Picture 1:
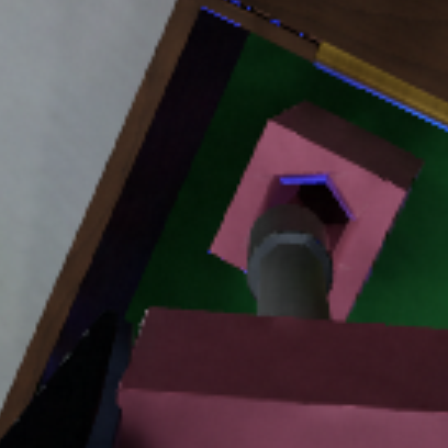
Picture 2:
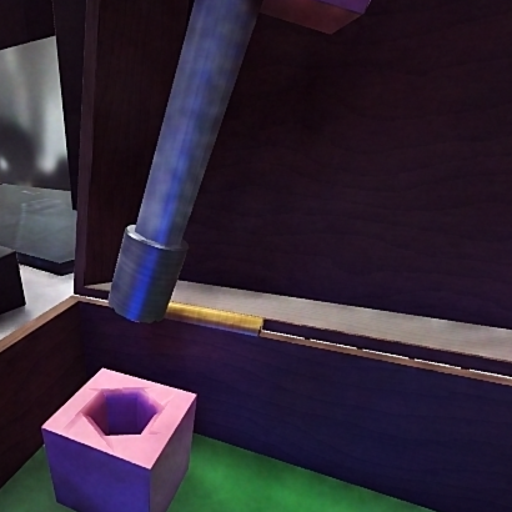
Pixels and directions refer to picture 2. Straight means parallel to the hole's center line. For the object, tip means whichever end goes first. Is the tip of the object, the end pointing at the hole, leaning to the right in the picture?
No
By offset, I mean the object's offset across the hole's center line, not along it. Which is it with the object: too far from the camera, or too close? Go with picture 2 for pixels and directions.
Too far from the camera, 3.1 mm.
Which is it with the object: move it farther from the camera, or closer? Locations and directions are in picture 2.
Move it closer to the camera, 3.1 mm.
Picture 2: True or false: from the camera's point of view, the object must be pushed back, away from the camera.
False
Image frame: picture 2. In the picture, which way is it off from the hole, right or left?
right
